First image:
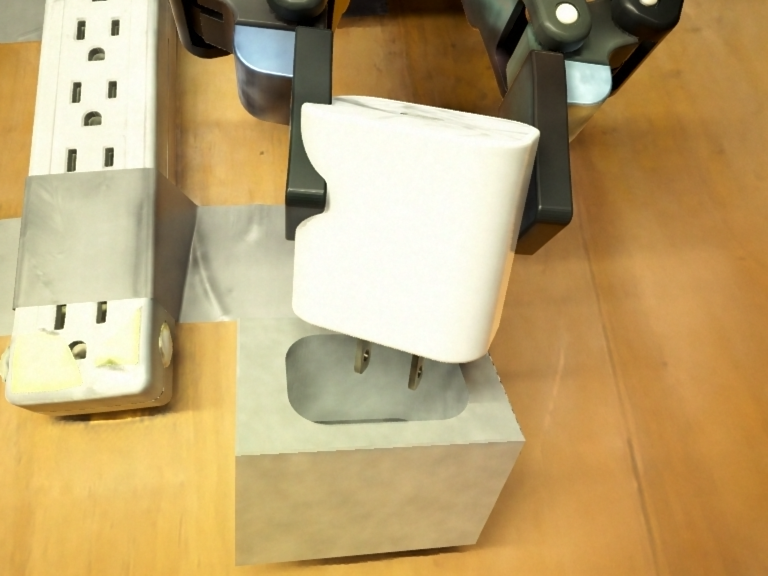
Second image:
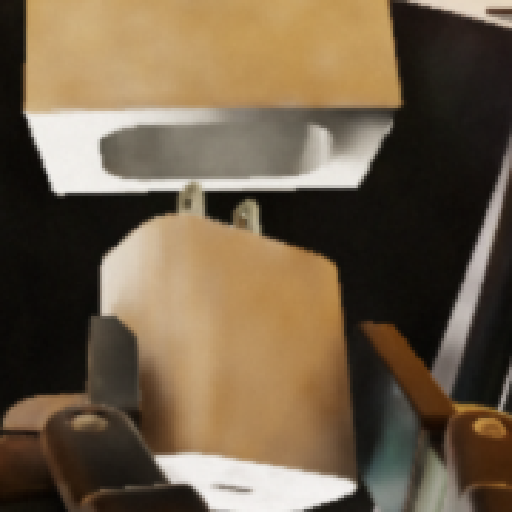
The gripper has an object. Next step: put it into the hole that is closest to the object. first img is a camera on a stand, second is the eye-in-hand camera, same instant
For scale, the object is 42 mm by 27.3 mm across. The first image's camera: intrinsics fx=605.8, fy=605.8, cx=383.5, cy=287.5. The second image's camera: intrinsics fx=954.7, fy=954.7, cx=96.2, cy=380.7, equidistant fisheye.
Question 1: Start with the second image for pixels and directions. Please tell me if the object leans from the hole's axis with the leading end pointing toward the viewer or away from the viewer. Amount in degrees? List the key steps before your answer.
If it were straight, the object would be seen about 71° from end-on
It's seen about 57° from end-on
Its back end leans 71 - 57 = 14° toward the viewer, so its leading end points away from the viewer
Answer: away, 14°
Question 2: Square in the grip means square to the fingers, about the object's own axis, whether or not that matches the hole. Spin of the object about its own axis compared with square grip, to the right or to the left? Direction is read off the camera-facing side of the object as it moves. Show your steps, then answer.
Across its leading end, its midline runs from (186, 184) to (247, 205)
Square in the fingers, that would run from (180, 193) to (254, 196)
So it's rolled about 26° to the right
Answer: right
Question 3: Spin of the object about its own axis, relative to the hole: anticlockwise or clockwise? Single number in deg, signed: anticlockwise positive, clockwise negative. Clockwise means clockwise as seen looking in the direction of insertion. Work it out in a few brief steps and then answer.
Across its leading end, its midline runs from (186, 184) to (247, 205)
Matched to the hole, that would run from (180, 195) to (254, 194)
So it's rolled about 33° clockwise
Answer: -33
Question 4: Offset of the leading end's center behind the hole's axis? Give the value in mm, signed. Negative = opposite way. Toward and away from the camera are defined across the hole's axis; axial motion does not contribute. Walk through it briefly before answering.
The second image: leading end at (217, 194), hole at (215, 153)
The first image: leading end at (387, 378), hole at (377, 374)
Let g be the gap along the axis, d the offset away from the second image's camera, and s the offset to the right in the second image
s ≈ 0.1 mm
In the second image it looks 7.9 mm out along the axis: 0.93 g + 0.37 d = 7.9
In the first image it looks -0.2 mm out along the axis: 0.69 g - 0.67 d + 0.27 s = -0.2
Solving: g = 5.9 mm, d = 6.4 mm
Answer: +6.4
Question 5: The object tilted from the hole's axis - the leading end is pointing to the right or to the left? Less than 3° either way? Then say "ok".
ok
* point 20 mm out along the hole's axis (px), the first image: (390, 312)
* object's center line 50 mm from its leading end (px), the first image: (416, 157)
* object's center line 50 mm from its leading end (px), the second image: (229, 445)
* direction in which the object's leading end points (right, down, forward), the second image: [0.01, -0.93, 0.38]
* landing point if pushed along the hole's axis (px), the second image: (216, 165)
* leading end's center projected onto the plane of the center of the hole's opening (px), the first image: (383, 395)
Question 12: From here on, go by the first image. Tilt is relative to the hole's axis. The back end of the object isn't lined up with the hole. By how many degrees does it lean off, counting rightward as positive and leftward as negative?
-5°
